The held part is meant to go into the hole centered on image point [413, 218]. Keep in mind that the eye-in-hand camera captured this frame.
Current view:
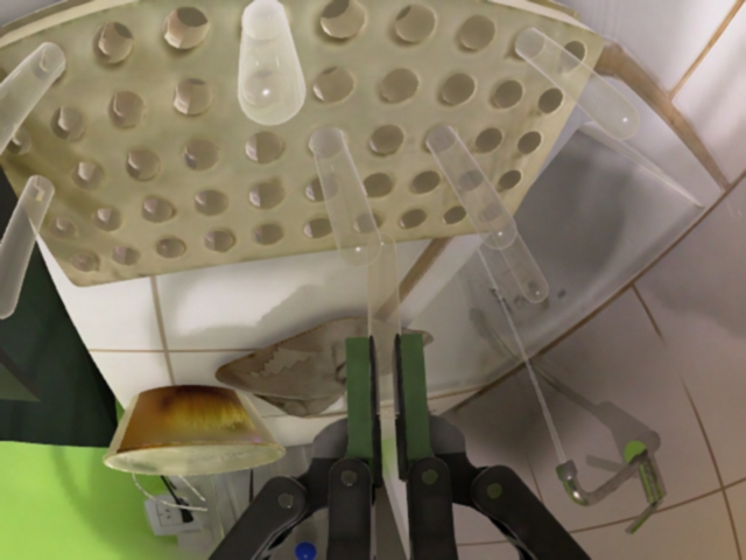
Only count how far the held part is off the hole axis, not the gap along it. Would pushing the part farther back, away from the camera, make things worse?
No

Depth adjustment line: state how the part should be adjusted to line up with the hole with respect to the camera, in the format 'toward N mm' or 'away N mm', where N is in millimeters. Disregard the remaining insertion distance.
away 11 mm

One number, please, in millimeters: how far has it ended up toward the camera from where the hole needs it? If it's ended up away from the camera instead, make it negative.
+11 mm

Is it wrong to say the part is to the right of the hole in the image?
Yes

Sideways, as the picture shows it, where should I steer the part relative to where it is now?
Further right

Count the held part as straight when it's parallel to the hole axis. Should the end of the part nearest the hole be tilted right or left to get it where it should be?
left

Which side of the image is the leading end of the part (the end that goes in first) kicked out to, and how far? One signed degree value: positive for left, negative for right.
-14°

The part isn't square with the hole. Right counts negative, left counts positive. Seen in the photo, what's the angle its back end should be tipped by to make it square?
-14°
